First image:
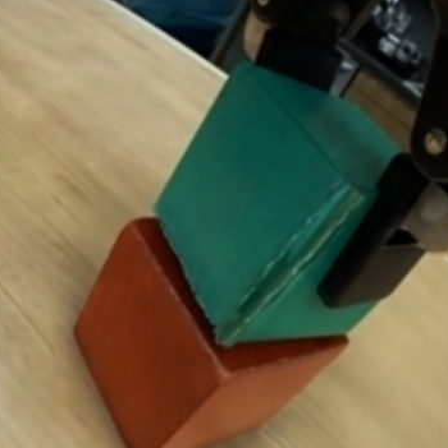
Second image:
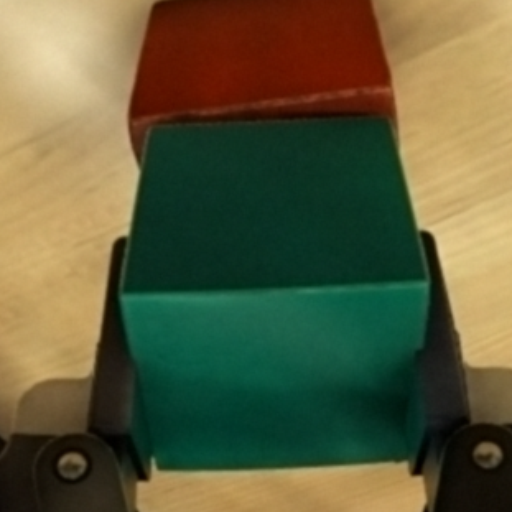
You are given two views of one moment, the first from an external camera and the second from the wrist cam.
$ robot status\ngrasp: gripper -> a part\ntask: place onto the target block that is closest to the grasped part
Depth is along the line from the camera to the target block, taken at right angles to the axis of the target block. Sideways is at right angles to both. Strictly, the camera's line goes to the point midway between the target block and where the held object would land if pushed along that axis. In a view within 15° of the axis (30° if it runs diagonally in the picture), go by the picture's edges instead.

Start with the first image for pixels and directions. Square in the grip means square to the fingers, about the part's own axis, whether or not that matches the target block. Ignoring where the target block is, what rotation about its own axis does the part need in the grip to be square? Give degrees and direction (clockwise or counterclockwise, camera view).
2° clockwise
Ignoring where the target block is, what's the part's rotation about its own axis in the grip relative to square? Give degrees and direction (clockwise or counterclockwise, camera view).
2° counterclockwise
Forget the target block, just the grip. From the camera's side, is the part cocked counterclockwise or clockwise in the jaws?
counterclockwise
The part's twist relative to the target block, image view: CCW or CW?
CW
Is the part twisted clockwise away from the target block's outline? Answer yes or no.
Yes
